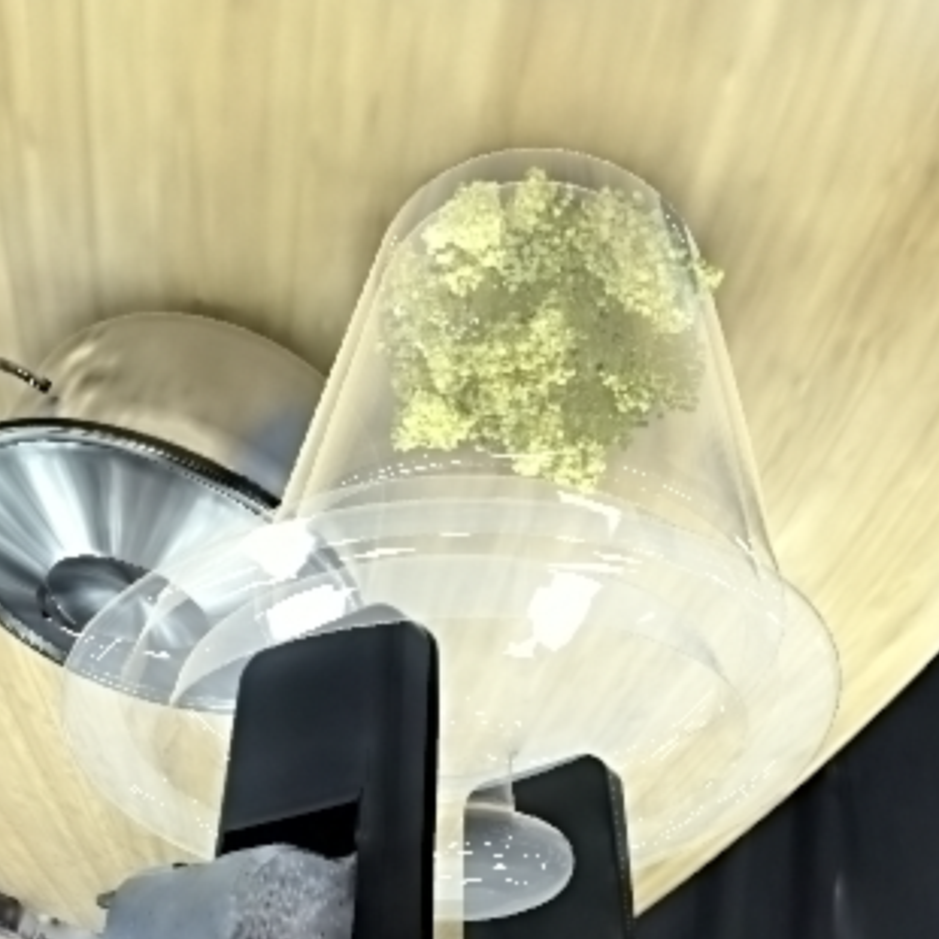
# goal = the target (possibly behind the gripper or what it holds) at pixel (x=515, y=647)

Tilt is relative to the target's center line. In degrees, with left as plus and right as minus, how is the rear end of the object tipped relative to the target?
-9°

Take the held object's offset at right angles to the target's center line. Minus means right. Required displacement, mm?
-8.7 mm

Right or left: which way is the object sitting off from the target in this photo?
left

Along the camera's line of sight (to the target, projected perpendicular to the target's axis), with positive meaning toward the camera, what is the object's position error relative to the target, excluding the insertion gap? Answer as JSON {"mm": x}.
{"mm": 22.6}
